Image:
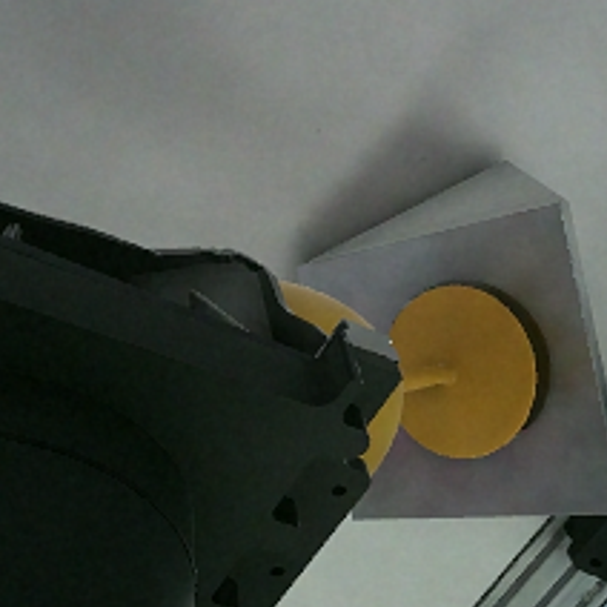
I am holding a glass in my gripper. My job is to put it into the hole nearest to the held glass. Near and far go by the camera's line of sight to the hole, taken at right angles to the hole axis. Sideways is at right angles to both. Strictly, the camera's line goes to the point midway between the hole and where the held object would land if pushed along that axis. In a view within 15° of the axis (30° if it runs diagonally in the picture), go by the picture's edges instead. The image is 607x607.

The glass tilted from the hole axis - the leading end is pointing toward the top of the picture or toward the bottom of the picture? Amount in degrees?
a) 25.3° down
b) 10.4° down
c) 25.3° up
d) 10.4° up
b

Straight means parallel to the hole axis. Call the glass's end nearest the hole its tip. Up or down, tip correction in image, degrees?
Up 10.4°

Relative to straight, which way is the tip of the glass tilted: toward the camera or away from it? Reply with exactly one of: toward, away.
toward

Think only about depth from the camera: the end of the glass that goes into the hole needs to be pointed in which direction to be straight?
Away from the camera

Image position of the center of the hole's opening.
(463, 365)

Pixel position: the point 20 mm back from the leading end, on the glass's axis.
(431, 375)

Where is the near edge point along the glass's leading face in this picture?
(524, 329)

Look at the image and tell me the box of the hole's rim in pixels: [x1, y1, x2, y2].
[385, 279, 551, 449]

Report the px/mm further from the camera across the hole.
2.0

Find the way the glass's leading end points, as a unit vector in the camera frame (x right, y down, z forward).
[0.63, -0.02, 0.78]

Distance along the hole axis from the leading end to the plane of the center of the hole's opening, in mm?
Can't tell exactly from this far: about 0 to 15 mm. A closer look would settle it.

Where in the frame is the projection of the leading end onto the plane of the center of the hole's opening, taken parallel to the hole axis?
(463, 366)
